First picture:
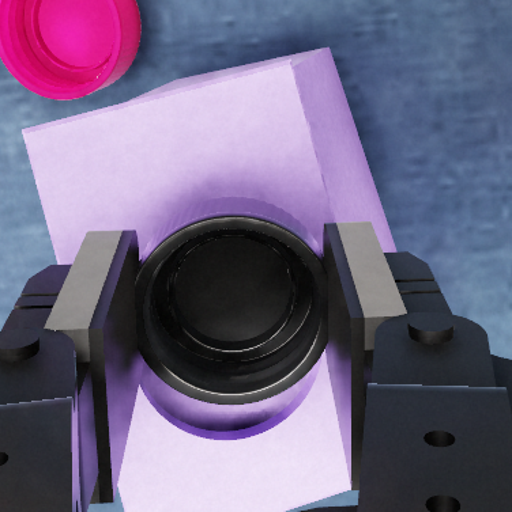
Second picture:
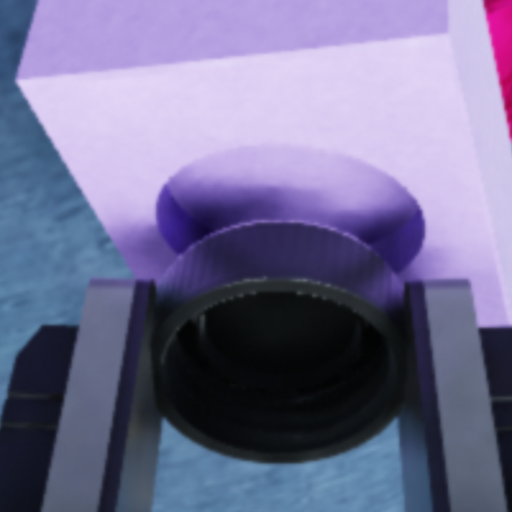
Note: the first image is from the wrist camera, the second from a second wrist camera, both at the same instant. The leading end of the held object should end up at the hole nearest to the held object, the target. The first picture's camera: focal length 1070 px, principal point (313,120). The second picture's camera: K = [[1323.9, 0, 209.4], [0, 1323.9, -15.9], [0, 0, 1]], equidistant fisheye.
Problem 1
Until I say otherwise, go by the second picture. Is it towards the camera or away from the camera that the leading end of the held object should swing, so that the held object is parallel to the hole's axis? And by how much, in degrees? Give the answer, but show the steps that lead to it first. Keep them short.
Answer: If it were straight, the held object would be seen about 60° from end-on
It's seen about 43° from end-on
Its tail end leans 60 - 43 = 17° towards the camera, so its leading end points away from the camera
Answer: Towards, 17°
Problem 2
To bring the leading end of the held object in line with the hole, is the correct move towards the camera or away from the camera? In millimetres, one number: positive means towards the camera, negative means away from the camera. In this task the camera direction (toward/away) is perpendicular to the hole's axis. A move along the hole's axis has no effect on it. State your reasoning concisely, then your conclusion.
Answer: Leading end at (280,313), hole at (289,227)
Gap along the axis ≈ 5.5 mm
Pushed straight in, it lands at (284,272)
Its miss has a component of 45.7 px away from the camera
Scale that way ≈ 4.79 px/mm
Offset = 45.7 / 4.79 = 9.5 mm
Answer: 9.5
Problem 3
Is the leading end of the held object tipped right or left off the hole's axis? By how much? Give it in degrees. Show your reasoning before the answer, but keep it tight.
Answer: Leading end at (280,313)
10 mm back along its center line: (279,375)
If it were straight, that would be at (272,390)
The difference has a component of 5.0 px right
At about 9.22 px/mm, that's 5.0 / 9.22 = 0.5 mm
Its tail end leans asin(0.5 / 10) = 3° that way, so its leading end points left
Answer: Left, 3°
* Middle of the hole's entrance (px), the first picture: (228,343)
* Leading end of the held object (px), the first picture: (232,285)
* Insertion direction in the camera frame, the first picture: [-0.14, 0.06, 0.99]
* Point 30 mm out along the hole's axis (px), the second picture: (263,476)
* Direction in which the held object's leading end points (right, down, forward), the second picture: [0.06, -0.48, 0.87]
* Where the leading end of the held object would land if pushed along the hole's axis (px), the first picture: (230,282)
